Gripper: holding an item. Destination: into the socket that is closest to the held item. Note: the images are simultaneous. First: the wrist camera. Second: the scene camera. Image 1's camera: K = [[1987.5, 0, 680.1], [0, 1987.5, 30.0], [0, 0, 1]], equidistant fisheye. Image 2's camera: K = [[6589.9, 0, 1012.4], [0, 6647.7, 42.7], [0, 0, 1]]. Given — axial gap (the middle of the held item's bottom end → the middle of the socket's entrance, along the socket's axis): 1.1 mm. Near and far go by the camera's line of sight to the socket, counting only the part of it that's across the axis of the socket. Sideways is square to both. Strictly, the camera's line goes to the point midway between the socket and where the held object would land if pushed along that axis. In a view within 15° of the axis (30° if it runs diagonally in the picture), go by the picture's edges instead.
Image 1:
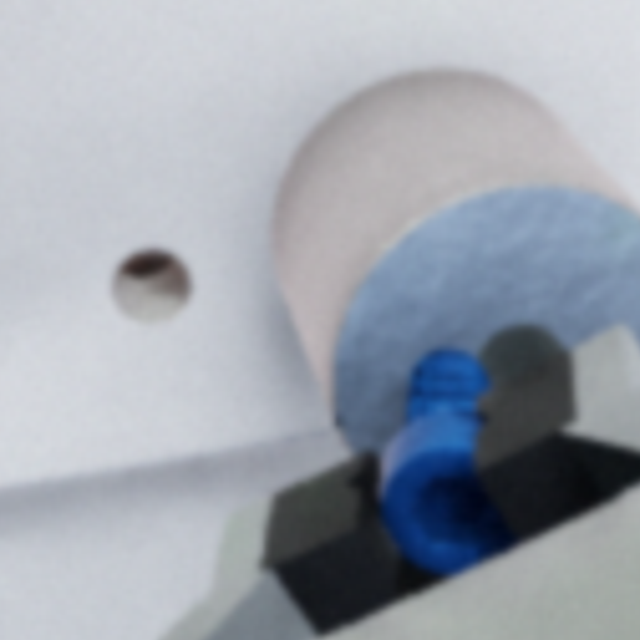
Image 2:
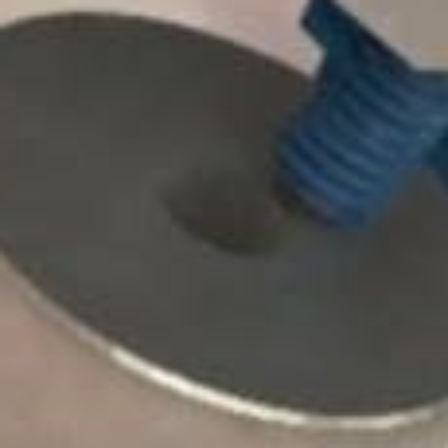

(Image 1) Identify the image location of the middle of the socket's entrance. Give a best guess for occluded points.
(521,365)

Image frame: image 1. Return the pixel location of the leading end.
(449,384)

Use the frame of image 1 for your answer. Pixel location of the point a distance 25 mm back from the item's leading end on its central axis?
(453,499)

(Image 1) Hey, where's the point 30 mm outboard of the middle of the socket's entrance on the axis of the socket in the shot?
(612,507)

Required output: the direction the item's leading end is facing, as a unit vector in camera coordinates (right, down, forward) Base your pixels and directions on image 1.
[-0.12, -0.23, 0.97]

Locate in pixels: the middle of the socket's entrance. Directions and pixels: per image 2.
(223,209)

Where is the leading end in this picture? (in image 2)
(319,182)

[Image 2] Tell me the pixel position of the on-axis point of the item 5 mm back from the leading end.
(365,124)

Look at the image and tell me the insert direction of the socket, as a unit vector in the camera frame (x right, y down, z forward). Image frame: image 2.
[-0.45, 0.76, 0.46]

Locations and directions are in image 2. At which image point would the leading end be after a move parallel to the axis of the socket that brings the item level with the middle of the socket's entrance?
(312,196)

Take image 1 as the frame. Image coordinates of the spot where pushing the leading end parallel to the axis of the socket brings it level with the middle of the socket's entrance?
(447,380)

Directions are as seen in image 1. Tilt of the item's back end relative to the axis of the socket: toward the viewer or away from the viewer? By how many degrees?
toward, 8°

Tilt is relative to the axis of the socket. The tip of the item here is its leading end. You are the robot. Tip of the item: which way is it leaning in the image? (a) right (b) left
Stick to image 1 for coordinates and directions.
a

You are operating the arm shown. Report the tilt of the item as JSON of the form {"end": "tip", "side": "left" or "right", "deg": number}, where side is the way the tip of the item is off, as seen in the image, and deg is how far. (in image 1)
{"end": "tip", "side": "right", "deg": 10}

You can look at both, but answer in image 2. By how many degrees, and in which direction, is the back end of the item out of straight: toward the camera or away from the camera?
8°, away from the camera
